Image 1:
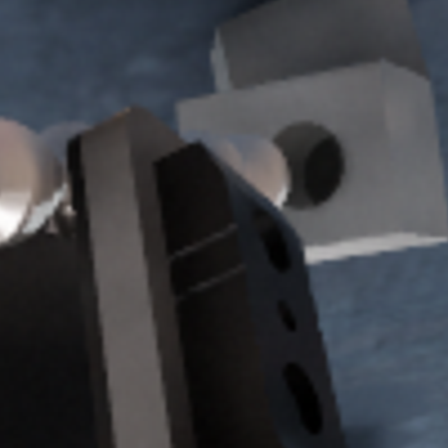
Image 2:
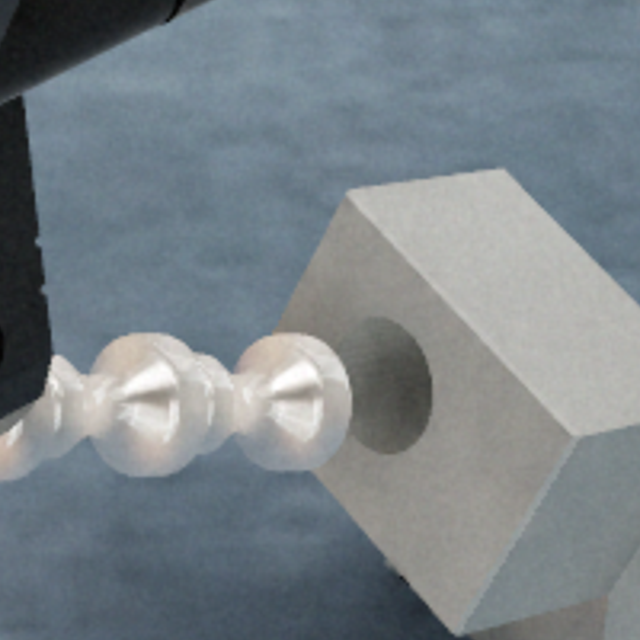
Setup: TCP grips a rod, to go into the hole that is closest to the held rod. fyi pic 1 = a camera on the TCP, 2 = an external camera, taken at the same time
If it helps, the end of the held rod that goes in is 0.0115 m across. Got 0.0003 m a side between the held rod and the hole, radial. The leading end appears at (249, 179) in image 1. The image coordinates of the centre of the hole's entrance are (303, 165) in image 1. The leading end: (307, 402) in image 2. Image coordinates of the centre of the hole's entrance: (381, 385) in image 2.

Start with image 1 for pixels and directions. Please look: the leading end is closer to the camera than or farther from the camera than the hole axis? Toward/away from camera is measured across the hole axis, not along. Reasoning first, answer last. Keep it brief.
Image 1: leading end at (249, 179), hole at (303, 165)
Image 2: leading end at (307, 402), hole at (381, 385)
Let g be the gap along the axis, d the offset away from image 1's camera, and s the offset downward in image 1
s ≈ 3.3 mm
In image 1 it looks 6.4 mm out along the axis: 0.41 g + 0.91 d - 0.02 s = 6.4
In image 2 it looks 6.4 mm out along the axis: 0.71 g - 0.24 d - 0.67 s = 6.4
Solving: g = 12.6 mm, d = 1.4 mm
Answer: farther
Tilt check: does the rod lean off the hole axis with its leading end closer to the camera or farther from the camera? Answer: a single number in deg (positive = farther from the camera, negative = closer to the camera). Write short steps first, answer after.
Leading end at (249, 179)
50 mm back along its center line: (74, 180)
If it were straight, that would be at (33, 136)
The difference has a component of 46.6 px closer to the camera
At about 8.4 px/mm, that's 46.6 / 8.4 = 5.5 mm
Its back end leans asin(5.5 / 50) = 6° that way, so its leading end points farther from the camera
Answer: 6
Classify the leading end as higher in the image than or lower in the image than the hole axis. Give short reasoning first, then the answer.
Leading end at (249, 179), hole at (303, 165)
Gap along the axis ≈ 12.6 mm
Pushed straight in, it lands at (289, 186)
Its miss has a component of 23.8 px down in the image
Scale that way ≈ 7.2 px/mm
Offset = 23.8 / 7.2 = 3.3 mm
Answer: lower
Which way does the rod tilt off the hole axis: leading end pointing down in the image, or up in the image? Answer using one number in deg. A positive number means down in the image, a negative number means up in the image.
-4
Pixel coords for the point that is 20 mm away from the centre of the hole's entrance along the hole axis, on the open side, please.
(239, 150)
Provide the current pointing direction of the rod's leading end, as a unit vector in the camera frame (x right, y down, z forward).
[0.30, 0.04, 0.95]
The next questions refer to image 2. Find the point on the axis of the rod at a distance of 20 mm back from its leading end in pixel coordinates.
(131, 405)
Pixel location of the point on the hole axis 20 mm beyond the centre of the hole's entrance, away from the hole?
(216, 418)
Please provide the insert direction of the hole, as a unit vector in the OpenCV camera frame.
[0.78, -0.13, 0.62]
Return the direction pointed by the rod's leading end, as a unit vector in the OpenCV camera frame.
[0.78, 0.00, 0.63]
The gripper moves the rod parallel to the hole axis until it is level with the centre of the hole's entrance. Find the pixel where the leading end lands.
(410, 382)
